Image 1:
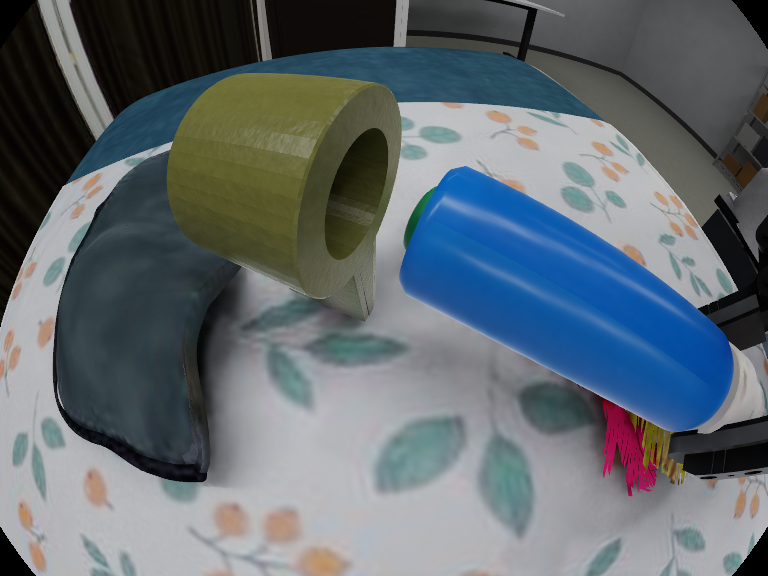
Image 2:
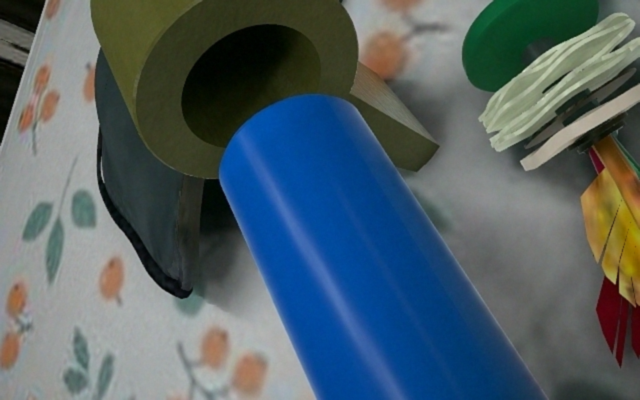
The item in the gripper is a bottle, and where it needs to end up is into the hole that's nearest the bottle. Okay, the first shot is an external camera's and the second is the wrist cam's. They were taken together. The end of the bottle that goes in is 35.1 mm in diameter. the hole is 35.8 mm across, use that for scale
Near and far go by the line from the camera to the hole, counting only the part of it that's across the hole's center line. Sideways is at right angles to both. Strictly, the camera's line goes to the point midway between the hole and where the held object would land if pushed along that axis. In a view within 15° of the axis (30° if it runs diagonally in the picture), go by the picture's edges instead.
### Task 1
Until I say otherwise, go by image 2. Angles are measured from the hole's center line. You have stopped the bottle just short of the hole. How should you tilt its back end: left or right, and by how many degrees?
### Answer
Right, 3.3°

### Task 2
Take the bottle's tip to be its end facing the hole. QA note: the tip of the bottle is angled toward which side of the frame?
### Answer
Right

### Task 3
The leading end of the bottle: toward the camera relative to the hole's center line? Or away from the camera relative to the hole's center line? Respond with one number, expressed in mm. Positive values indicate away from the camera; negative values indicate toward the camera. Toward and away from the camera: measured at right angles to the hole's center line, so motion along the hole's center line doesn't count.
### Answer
2.4

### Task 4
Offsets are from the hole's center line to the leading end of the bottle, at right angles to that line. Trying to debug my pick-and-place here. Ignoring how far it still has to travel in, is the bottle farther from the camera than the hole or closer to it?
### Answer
Farther

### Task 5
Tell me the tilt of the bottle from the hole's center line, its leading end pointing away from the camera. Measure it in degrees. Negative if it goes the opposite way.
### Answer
-5.1

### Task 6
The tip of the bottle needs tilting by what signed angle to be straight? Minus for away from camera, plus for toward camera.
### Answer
-5.1°
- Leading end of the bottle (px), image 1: (428, 226)
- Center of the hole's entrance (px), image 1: (360, 195)
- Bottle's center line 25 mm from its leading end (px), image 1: (518, 272)
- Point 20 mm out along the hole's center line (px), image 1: (434, 218)
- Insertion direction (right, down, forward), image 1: [-0.92, -0.36, 0.19]
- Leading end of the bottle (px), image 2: (288, 146)
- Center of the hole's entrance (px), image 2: (253, 90)
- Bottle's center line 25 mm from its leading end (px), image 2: (335, 231)
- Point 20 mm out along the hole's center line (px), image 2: (287, 142)
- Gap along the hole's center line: 19.0 mm
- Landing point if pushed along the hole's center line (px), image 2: (256, 97)
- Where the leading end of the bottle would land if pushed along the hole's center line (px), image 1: (359, 203)

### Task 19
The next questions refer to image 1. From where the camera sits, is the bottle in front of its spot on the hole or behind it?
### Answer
behind

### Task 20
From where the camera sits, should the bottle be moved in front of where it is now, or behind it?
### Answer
in front
